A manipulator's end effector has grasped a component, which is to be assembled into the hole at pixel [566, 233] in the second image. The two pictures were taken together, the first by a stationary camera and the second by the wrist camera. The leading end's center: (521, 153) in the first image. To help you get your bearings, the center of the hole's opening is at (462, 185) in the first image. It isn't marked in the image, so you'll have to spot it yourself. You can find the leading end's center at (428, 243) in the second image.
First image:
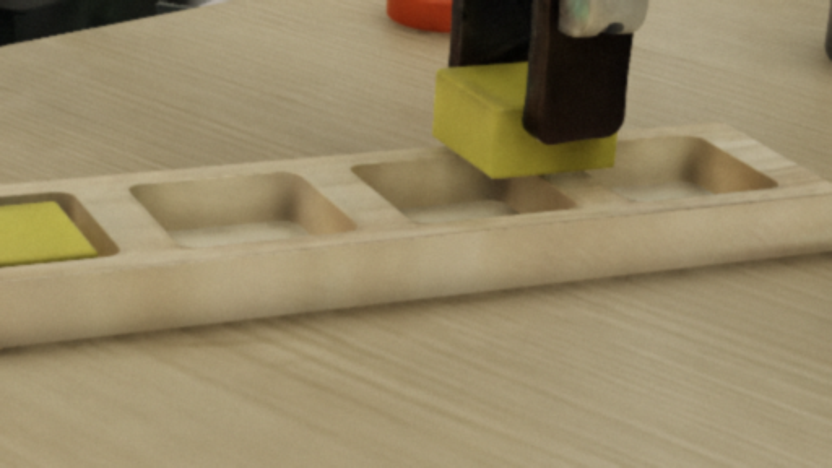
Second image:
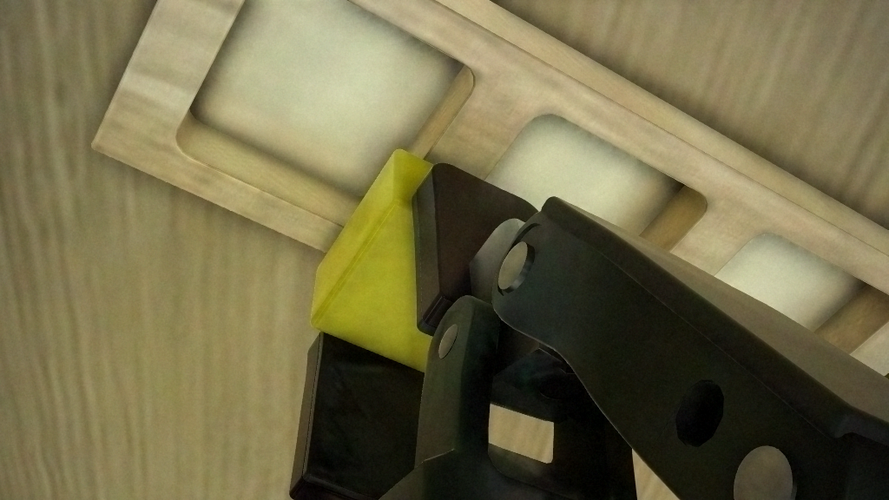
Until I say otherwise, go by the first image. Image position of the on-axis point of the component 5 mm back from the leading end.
(523, 131)

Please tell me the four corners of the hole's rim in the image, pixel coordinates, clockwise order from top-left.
(344, 165), (503, 151), (584, 207), (416, 224)

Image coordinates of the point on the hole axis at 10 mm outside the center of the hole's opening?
(465, 142)

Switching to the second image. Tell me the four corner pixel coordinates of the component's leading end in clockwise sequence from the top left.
(397, 144), (545, 216), (455, 328), (315, 268)

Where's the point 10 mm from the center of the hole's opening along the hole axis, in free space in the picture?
(573, 266)

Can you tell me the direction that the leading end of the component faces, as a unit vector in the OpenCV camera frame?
[-0.02, -0.61, 0.79]

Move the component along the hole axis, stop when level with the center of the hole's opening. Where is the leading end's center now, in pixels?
(428, 239)

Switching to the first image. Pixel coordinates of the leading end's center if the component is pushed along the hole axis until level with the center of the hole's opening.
(521, 157)

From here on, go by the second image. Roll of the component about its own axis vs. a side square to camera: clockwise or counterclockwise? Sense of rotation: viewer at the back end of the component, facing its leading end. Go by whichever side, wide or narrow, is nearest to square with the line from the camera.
Clockwise

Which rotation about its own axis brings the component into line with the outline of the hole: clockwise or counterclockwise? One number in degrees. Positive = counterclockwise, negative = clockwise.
-1

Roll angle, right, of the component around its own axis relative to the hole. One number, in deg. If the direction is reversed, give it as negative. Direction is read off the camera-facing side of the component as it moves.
-1
